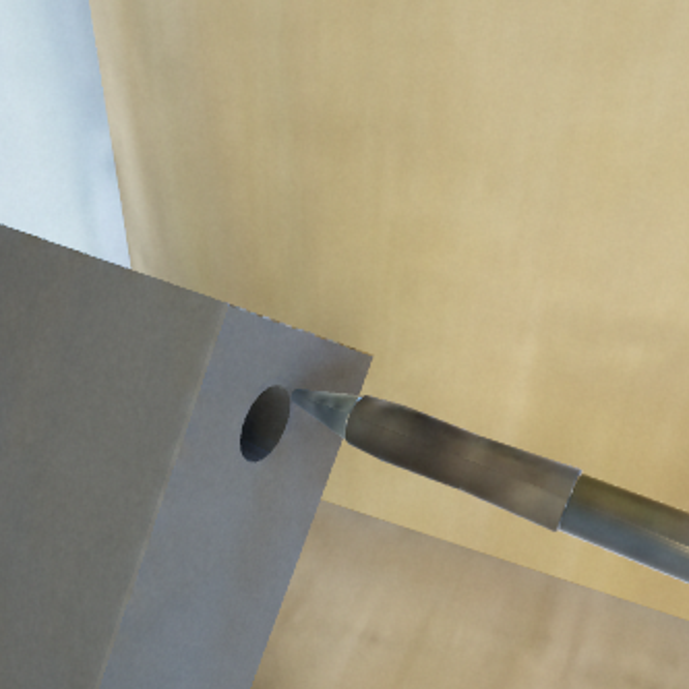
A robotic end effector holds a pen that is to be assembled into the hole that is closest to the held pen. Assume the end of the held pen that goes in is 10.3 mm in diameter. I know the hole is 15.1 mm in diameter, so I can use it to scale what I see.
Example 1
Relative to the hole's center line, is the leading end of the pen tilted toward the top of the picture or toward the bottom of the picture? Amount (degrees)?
1° down
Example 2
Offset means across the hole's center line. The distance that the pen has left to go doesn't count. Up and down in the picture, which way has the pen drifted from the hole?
Up
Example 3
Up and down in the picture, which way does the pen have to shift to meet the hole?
Down
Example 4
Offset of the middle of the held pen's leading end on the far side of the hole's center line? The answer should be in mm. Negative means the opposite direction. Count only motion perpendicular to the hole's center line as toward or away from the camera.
2
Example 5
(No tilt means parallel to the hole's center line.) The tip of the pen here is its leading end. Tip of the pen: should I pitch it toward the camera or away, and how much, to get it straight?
Away, 5°
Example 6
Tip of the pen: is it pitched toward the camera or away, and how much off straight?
Toward, 5°
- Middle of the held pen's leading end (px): [293, 394]
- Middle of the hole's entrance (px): [266, 424]
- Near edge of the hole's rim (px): [245, 416]
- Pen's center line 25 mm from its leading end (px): [420, 443]
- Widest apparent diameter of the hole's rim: 83 px
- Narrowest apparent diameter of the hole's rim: 41 px
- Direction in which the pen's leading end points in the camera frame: [-0.83, -0.35, 0.43]
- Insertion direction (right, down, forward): [-0.79, -0.36, 0.50]
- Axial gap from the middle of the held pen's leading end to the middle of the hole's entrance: 2 mm
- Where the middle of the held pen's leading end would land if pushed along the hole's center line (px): [284, 391]
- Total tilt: 5°
